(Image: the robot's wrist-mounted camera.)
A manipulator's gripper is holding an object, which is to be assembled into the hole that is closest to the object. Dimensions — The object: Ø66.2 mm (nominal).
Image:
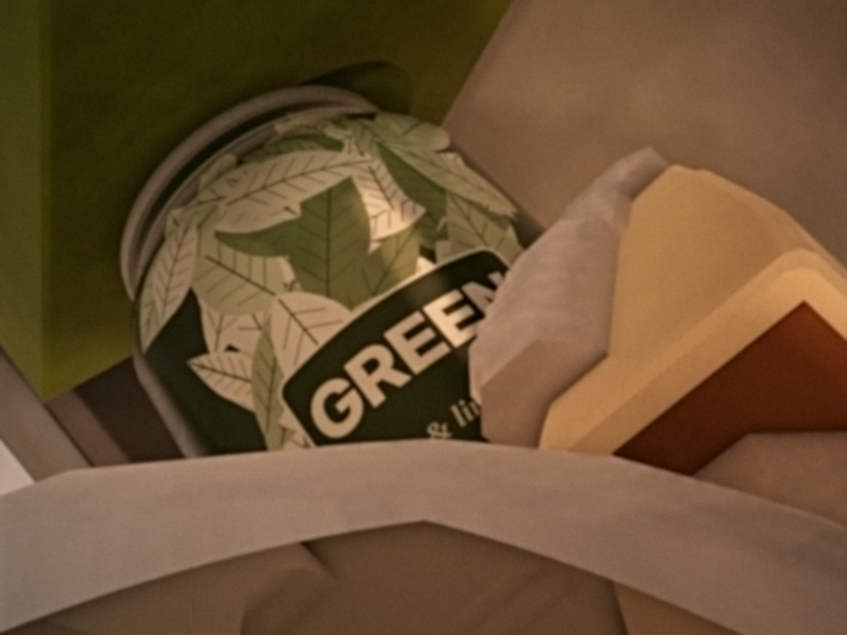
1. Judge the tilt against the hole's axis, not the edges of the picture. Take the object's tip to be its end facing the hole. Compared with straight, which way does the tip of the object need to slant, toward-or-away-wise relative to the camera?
Toward the camera
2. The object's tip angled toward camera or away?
away
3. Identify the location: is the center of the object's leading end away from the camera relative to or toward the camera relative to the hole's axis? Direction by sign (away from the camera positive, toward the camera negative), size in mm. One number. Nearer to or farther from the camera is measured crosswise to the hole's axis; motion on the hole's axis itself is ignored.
-20.5
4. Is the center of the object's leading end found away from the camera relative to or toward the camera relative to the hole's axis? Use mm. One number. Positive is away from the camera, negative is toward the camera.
-20.5
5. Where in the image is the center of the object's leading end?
(266, 216)
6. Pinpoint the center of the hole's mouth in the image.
(276, 189)
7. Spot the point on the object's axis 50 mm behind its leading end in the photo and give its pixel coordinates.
(428, 421)
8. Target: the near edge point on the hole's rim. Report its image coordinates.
(231, 128)
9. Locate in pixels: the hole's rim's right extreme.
(412, 84)
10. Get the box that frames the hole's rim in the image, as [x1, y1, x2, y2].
[123, 61, 412, 301]
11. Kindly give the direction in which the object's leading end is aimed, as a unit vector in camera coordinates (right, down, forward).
[-0.57, -0.68, 0.47]
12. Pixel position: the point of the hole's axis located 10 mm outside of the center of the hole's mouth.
(306, 227)
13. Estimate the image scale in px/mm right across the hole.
5.0
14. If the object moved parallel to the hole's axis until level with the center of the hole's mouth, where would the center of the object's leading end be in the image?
(232, 172)
